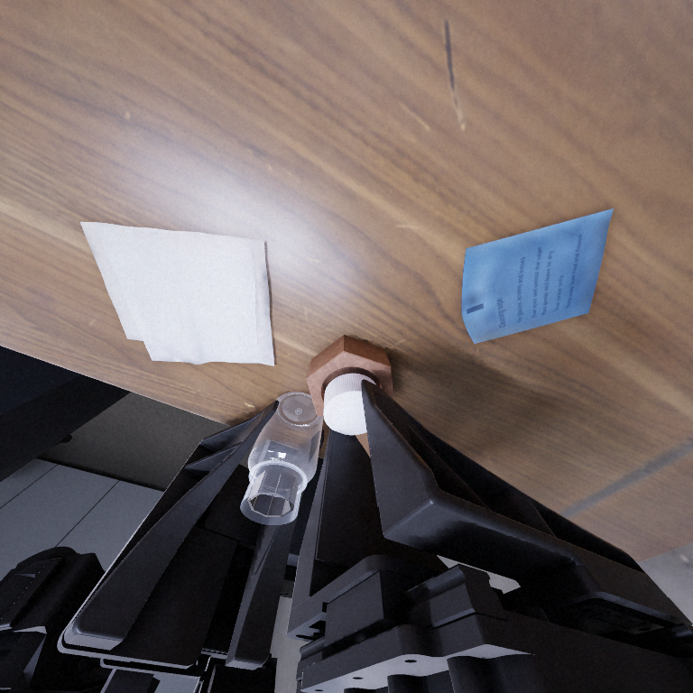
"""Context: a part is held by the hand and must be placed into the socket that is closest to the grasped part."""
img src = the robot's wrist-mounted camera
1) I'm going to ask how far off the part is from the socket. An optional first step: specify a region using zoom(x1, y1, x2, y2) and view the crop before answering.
zoom(300, 340, 410, 450)
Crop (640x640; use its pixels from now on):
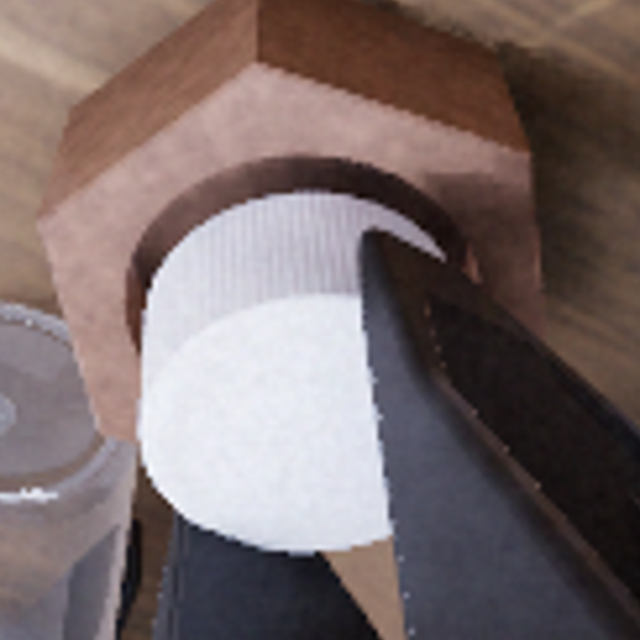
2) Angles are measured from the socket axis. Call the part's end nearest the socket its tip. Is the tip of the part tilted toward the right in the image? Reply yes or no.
no
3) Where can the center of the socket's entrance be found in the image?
x=301, y=306
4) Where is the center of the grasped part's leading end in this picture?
x=302, y=320
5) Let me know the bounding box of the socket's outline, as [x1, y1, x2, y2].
[124, 155, 479, 438]
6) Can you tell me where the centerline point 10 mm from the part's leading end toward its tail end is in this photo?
x=309, y=381
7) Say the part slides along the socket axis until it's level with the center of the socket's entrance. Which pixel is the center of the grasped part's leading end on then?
x=302, y=306
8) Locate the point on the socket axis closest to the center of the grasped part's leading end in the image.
x=302, y=320
